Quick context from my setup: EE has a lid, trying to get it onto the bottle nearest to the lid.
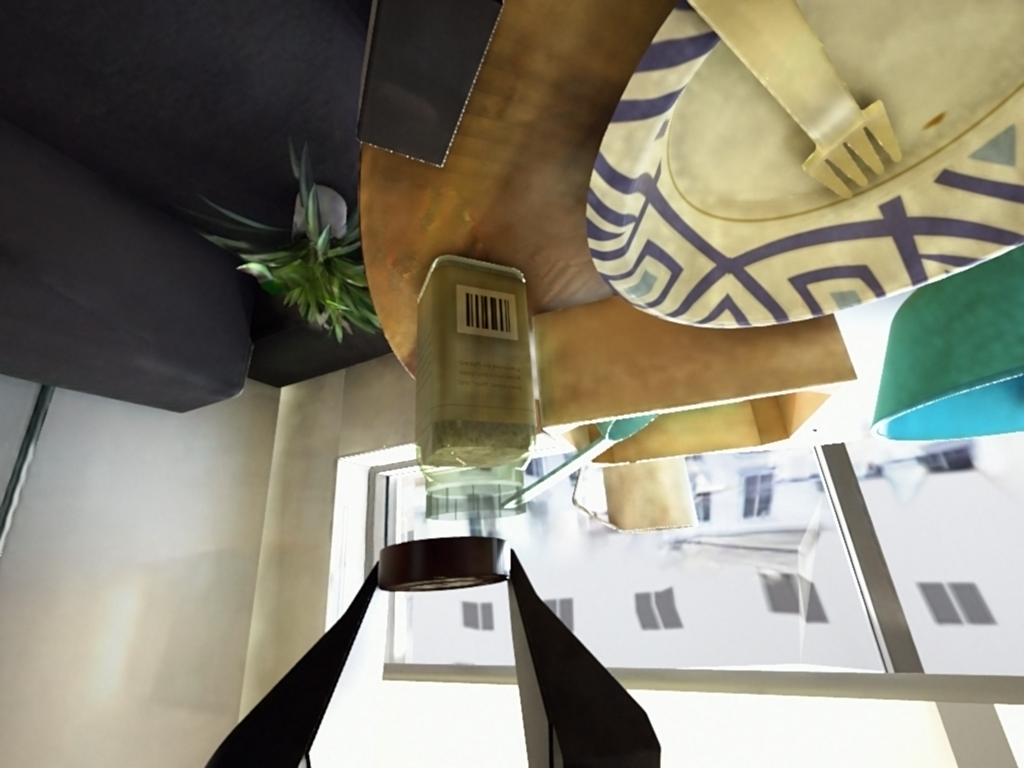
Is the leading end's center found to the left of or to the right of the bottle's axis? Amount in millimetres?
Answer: 11.4 mm left
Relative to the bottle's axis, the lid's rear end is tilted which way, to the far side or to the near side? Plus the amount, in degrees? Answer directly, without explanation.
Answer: 7° to the near side
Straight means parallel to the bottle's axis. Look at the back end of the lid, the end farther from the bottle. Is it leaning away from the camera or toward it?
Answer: Toward it
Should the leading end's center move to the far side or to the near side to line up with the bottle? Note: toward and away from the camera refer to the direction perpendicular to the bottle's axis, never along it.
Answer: Far side
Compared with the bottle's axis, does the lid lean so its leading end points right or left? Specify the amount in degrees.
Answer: 1° left
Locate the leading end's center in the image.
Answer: [445, 547]
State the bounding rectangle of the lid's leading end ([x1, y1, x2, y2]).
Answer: [379, 535, 508, 557]
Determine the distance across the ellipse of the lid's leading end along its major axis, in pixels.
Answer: 130
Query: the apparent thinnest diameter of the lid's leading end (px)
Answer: 21
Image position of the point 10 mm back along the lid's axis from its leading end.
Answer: [446, 578]
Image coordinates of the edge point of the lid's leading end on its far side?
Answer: [447, 556]
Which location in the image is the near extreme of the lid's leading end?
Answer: [443, 536]
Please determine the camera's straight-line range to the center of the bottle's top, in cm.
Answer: 18.2 cm
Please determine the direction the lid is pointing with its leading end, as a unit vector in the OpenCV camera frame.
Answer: [-0.08, -0.88, 0.47]
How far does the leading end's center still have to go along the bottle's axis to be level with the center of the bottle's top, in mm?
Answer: 11.5 mm
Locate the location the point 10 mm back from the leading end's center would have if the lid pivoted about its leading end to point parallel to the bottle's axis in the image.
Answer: [445, 578]
